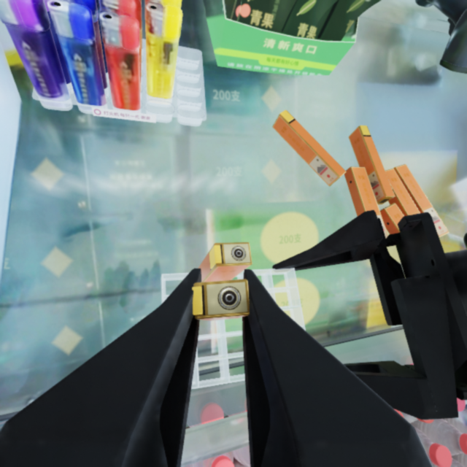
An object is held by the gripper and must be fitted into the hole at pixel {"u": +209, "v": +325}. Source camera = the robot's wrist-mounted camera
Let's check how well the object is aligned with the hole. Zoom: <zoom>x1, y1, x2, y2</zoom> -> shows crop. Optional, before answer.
<zoom>110, 220, 260, 370</zoom>
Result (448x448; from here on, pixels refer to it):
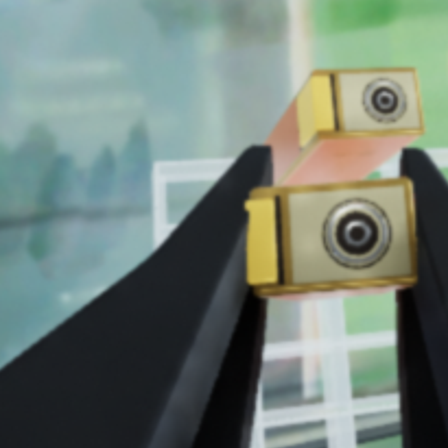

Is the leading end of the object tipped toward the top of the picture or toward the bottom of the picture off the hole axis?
up

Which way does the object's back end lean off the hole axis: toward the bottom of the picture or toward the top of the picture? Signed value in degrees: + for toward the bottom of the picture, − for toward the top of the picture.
4.1

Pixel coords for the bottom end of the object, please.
(337, 268)

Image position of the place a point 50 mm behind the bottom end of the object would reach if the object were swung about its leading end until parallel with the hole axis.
(421, 229)

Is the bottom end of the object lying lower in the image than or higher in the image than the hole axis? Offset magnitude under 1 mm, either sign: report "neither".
higher

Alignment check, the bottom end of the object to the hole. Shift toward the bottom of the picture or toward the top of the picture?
down

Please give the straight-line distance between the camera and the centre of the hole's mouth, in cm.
19.6 cm

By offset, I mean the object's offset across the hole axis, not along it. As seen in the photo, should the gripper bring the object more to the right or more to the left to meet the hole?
It should bring it more to the left.

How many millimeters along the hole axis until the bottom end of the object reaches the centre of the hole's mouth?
Hard to tell from nearly end-on: about 12 to 32 mm. A side view would settle it.

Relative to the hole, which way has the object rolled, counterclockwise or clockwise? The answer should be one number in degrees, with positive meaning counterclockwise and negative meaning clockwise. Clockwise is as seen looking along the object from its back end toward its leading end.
-1.3

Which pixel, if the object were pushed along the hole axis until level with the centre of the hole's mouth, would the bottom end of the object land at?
(311, 280)

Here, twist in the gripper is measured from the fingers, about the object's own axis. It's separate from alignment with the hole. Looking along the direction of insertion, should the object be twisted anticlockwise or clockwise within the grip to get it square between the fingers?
clockwise

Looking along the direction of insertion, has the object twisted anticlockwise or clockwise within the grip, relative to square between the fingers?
anticlockwise

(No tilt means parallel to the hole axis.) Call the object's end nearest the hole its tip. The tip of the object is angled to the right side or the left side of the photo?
It is angled to the right side.

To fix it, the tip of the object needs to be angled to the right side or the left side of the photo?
It needs to be angled to the left side.

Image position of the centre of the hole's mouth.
(298, 314)

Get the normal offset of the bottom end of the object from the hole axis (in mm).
7.7 mm
